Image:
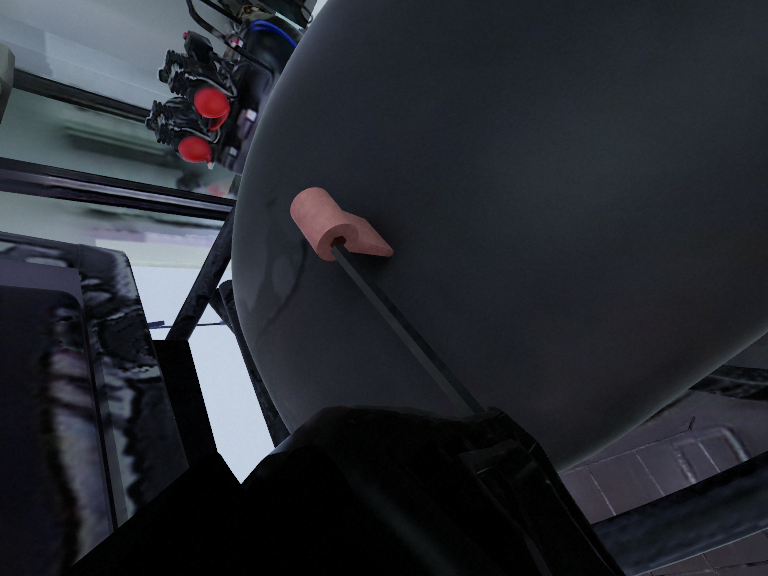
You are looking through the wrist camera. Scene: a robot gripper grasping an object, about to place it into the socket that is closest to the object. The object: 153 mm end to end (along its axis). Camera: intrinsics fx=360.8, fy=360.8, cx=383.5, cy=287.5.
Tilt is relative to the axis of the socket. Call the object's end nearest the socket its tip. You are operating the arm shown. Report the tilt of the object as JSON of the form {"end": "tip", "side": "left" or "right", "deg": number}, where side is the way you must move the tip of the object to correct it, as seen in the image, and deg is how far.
{"end": "tip", "side": "right", "deg": 2.3}

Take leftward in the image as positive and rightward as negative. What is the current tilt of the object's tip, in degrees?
2.3°

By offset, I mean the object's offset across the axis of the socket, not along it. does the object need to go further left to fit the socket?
no

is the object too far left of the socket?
yes

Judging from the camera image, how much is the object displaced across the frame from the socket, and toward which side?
1.6 mm toward the left

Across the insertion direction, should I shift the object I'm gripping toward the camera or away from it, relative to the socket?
I should shift it away from the camera.

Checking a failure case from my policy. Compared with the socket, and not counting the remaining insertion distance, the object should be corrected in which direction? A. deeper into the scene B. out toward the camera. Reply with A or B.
A
